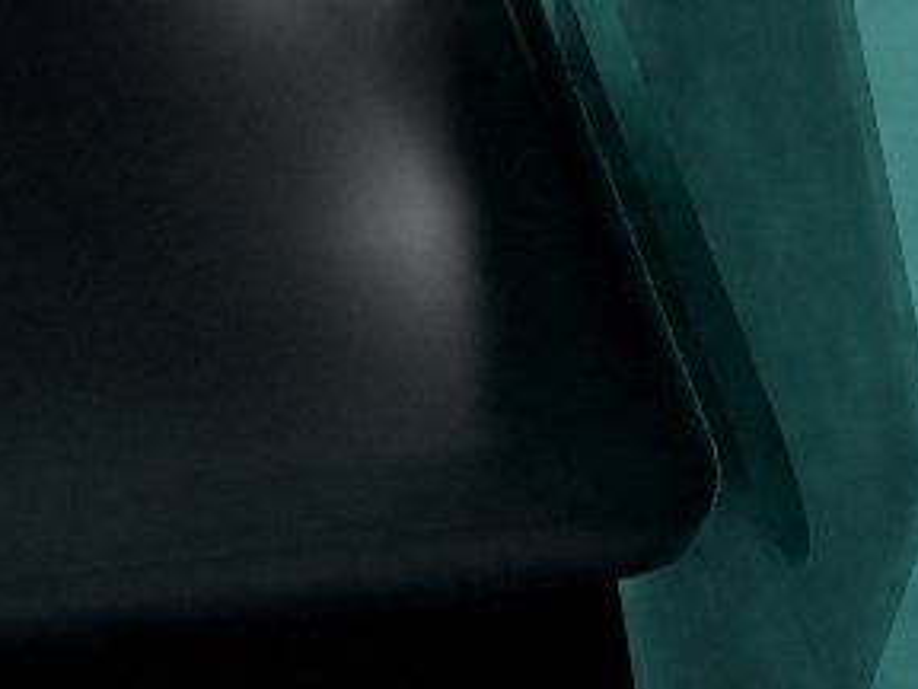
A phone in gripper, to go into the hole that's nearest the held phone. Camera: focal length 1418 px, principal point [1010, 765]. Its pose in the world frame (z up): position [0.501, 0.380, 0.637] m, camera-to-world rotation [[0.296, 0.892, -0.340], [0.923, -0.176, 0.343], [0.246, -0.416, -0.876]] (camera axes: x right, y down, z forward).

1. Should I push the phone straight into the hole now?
No. Swing the phone's rear end 5 degrees down in the image and 6 degrees away from the camera, pivoting on its leading end. Move the phone 0.6 mm up in the image and 7.5 mm toward the camera. Then guide it straight in.

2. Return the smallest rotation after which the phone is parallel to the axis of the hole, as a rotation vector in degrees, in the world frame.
[8, 1, -1]

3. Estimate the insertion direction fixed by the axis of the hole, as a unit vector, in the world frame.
[-0.08, 1.00, 0.00]

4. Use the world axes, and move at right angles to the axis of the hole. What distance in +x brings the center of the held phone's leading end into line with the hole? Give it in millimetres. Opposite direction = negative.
4.8

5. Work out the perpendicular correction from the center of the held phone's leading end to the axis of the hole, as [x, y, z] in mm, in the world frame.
[4.8, 0.4, 5.8]
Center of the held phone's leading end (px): [615, 212]
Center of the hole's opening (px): [667, 199]
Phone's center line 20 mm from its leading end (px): [342, 216]
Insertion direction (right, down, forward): [0.90, -0.24, 0.37]
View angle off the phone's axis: 73 degrees
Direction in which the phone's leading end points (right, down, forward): [0.85, -0.20, 0.49]
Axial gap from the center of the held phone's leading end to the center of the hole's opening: 2.5 mm
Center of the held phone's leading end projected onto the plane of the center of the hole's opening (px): [646, 209]
